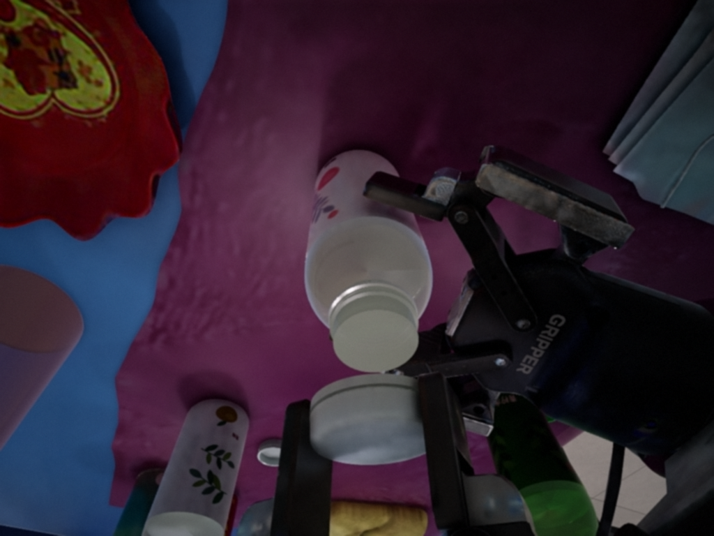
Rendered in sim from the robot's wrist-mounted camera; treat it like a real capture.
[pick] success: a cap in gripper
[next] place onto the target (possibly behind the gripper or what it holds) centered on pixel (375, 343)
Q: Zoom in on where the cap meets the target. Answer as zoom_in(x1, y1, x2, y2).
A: zoom_in(220, 210, 520, 510)
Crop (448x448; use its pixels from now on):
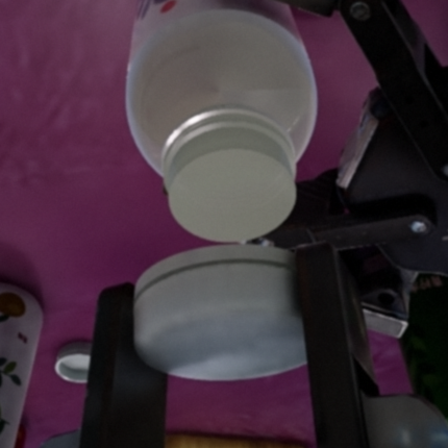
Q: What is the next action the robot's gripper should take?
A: Swing the cap's rear end 13 degrees nearer to the camera, pivoting on its leading end. Shift the cap 2.7 mm to the right and 12.0 mm further from the camera. Then push it straight on.
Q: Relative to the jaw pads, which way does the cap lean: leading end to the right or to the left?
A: left
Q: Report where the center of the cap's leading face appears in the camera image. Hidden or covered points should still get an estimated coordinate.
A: (229, 290)
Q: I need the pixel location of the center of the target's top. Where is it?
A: (232, 198)
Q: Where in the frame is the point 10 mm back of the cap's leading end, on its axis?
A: (232, 339)
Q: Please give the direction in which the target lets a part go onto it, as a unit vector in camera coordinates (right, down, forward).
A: [-0.03, -0.56, 0.83]
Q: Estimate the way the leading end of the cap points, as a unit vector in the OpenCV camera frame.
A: [-0.04, -0.73, 0.69]
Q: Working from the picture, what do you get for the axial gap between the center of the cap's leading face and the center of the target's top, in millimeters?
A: 38.9 mm
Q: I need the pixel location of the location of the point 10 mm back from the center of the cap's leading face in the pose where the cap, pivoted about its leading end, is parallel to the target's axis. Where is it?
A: (232, 333)
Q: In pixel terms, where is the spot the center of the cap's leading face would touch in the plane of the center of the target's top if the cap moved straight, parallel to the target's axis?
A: (219, 166)
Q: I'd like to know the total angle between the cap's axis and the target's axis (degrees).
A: 13 degrees
